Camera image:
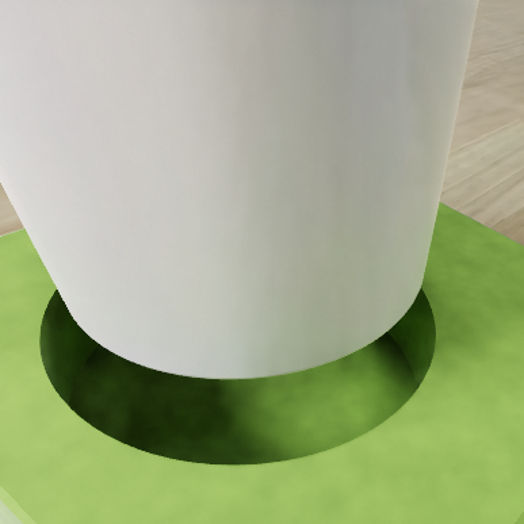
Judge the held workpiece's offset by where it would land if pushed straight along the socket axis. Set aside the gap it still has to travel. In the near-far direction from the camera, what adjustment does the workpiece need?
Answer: Move it nearer the camera.

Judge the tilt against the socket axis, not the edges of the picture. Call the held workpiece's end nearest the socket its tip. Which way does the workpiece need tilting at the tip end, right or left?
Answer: Left
